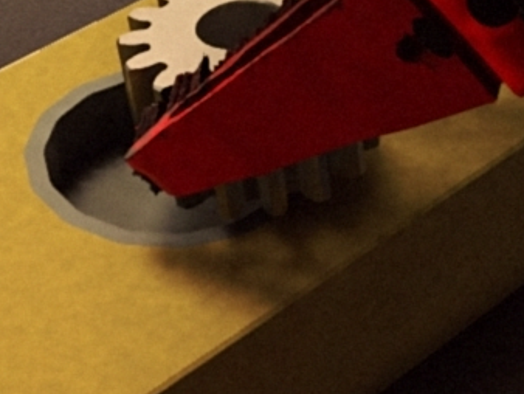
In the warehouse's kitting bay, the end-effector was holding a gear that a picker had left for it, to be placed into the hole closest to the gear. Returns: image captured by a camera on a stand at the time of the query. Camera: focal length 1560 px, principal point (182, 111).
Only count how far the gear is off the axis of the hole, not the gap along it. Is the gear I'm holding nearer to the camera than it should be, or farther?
It's nearer than it should be.

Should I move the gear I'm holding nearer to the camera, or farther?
I should move it farther.

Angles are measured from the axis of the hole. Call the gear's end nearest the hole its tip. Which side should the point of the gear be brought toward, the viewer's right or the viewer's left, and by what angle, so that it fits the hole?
The viewer's left, 8°

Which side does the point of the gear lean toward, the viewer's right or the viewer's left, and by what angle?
The viewer's right, 8°

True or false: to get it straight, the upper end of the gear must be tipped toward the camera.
True

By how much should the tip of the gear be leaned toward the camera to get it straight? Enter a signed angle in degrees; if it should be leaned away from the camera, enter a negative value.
-2°

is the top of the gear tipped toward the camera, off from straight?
no

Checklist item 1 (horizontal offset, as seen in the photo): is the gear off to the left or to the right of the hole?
Right

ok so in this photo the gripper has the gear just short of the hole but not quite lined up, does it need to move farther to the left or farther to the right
farther to the left
